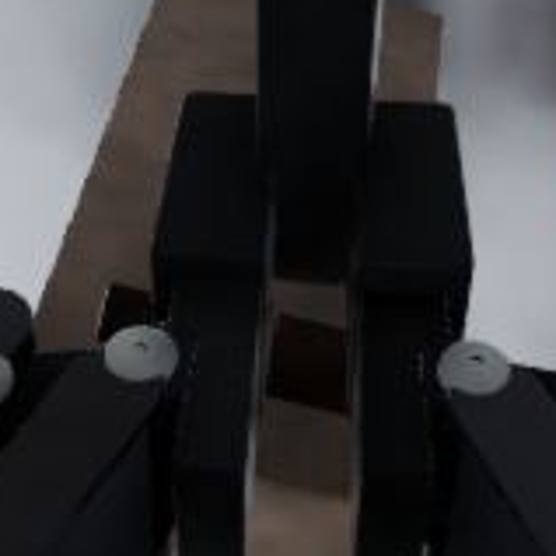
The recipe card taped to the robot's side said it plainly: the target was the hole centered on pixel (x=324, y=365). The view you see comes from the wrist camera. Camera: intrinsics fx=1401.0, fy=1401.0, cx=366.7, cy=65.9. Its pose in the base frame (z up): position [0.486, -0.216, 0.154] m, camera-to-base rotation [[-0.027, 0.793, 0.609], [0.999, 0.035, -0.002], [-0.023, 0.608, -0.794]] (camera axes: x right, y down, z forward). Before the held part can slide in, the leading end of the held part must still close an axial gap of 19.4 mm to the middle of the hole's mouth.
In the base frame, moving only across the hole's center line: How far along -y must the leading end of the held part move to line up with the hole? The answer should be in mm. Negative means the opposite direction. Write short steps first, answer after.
Move right ≈ 4.3 mm, along [0.23, 0.95, 0.21]
Move to the far side ≈ 6.6 mm, along [0.05, 0.20, -0.98]
y: 4.3 × 0.95 + 6.6 × 0.2 = 5.4 mm
So: -5.4

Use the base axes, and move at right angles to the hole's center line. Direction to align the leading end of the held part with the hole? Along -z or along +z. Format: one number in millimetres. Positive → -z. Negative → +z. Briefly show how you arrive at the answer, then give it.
Move right ≈ 4.3 mm, along [0.23, 0.95, 0.21]
Move to the far side ≈ 6.6 mm, along [0.05, 0.20, -0.98]
z: 4.3 × 0.21 + 6.6 × -0.98 = -5.6 mm
So: 5.6

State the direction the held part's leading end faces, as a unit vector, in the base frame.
[0.99, -0.03, -0.15]

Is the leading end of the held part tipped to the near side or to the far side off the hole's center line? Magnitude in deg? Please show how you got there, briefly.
If it were straight, the held part would be seen about 46° from end-on
It's seen about 36° from end-on
Its back end leans 46 - 36 = 10° to the near side, so its leading end points to the far side
So: far side, 10 deg

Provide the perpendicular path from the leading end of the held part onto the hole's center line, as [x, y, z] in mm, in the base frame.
[1.3, 5.4, -5.6]

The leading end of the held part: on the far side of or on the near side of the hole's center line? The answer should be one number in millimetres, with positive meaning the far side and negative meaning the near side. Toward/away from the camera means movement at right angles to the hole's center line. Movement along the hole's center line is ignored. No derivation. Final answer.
-6.6

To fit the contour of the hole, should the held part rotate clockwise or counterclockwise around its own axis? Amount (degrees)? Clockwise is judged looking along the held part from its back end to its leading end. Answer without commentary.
clockwise, 1 deg

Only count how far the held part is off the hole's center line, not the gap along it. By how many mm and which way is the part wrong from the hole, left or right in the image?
4.3 mm left

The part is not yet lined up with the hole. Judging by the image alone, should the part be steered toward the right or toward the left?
Toward the right

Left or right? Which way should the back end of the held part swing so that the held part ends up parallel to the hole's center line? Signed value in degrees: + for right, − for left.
10

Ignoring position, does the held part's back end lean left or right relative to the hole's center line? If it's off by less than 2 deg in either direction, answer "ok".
left
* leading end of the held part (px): (311, 257)
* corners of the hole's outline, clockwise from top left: (278, 312), (381, 338), (371, 422), (263, 395)
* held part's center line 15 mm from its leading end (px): (316, 138)
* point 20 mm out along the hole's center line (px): (379, 219)
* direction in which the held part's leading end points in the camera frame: [-0.05, 0.69, 0.72]
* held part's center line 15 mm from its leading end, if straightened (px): (357, 123)
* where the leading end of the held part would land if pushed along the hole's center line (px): (261, 401)
